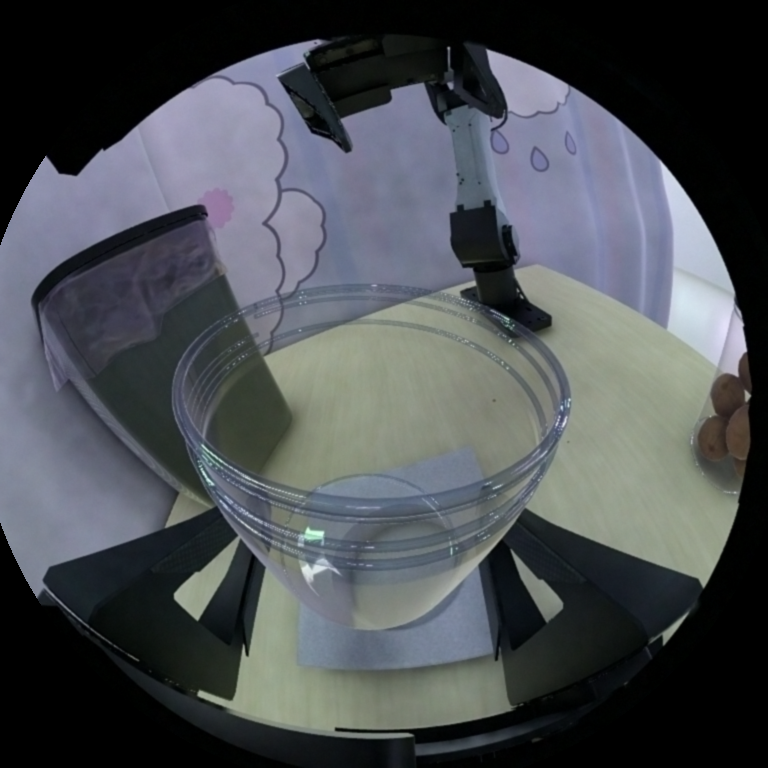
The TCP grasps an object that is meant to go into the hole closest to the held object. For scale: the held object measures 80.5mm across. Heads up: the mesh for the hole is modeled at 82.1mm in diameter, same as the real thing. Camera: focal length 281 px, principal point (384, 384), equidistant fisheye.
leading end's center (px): (369, 545)
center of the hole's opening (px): (395, 563)
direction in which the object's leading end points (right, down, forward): [-0.05, 0.83, 0.56]
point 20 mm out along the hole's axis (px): (383, 552)
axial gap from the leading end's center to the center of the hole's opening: 42.6 mm
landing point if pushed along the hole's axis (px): (397, 570)
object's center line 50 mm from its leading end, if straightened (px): (312, 487)

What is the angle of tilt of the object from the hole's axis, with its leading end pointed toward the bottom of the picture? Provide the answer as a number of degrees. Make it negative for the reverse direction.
0.6

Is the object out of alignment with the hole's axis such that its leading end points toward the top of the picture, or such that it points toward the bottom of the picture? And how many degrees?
down, 0.6 deg

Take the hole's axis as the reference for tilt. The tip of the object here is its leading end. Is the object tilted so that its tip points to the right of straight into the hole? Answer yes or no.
no

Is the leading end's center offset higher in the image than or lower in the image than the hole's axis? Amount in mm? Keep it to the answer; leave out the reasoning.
lower, 4.8 mm
